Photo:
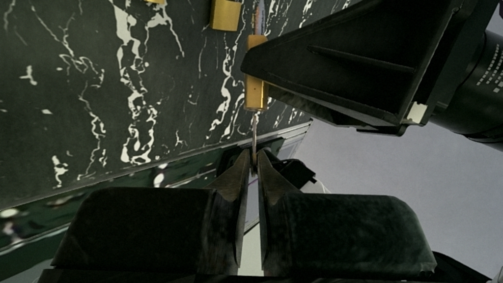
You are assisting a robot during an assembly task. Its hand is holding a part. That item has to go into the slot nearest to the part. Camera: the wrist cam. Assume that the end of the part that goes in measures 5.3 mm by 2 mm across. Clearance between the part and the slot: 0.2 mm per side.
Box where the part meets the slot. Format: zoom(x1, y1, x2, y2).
zoom(210, 90, 310, 190)
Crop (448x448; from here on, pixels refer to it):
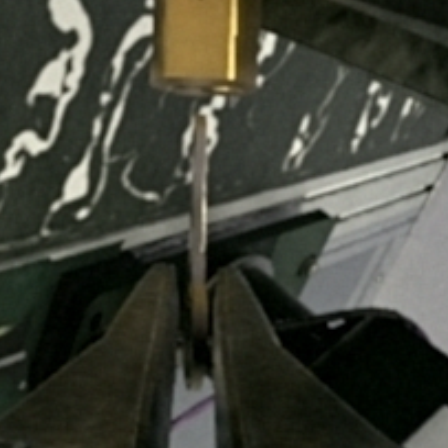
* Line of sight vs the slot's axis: 87.5°
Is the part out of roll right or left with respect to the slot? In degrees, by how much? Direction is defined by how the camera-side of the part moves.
Can't tell exactly from this view: probably between 10.0° left and 20.0° right. A closer look or another angle would help.
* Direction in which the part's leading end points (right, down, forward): [0.03, -1.00, -0.06]
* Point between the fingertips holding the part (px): [192, 253]
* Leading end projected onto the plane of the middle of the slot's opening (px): [201, 90]
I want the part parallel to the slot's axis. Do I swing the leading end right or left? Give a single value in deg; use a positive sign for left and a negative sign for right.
-0.6
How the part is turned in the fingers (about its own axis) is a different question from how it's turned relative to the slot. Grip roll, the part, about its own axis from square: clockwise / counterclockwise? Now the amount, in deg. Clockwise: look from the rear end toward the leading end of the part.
Hard to tell from this view: probably between 11.0° clockwise and 18.0° counterclockwise. A closer look or another angle would help.
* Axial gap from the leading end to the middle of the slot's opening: 3.6 mm
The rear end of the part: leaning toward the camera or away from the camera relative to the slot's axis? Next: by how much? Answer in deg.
Toward, 2.5°
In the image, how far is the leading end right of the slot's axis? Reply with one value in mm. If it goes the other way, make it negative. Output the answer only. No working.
-0.5
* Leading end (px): [200, 114]
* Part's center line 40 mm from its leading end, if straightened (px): [190, 375]
